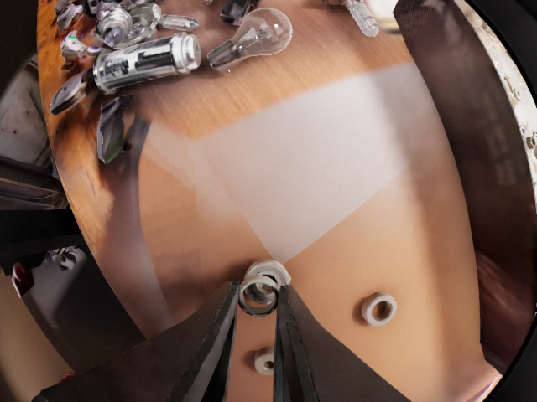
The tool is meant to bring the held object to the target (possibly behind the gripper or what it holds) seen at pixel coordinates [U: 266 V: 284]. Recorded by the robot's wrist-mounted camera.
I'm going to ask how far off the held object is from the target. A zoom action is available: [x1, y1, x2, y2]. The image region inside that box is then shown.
[210, 250, 310, 350]
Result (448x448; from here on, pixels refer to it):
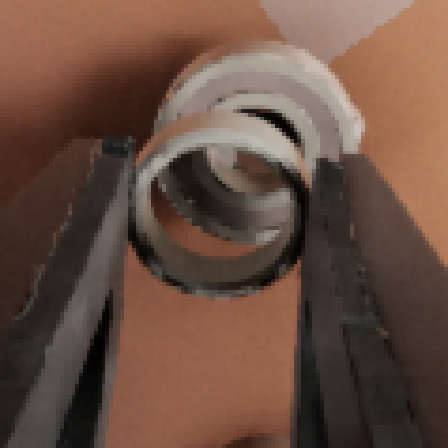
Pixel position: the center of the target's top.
[255, 153]
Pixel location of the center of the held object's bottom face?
[220, 191]
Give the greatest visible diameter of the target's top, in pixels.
207 px
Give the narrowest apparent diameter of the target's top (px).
191 px
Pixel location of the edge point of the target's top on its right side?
[359, 161]
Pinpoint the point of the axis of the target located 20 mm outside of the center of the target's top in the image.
[250, 229]
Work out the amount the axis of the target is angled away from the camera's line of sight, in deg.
19°
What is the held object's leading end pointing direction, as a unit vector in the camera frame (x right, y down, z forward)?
[0.01, 0.01, 1.00]
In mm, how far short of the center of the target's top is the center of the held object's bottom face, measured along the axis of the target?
7.0 mm
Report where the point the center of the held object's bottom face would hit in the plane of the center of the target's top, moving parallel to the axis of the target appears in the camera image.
[224, 167]
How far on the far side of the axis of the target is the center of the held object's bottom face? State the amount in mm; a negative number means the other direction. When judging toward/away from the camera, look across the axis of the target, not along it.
1.9
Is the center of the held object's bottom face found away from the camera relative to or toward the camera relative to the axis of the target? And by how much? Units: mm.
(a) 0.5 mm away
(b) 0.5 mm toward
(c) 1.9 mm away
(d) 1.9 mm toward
c
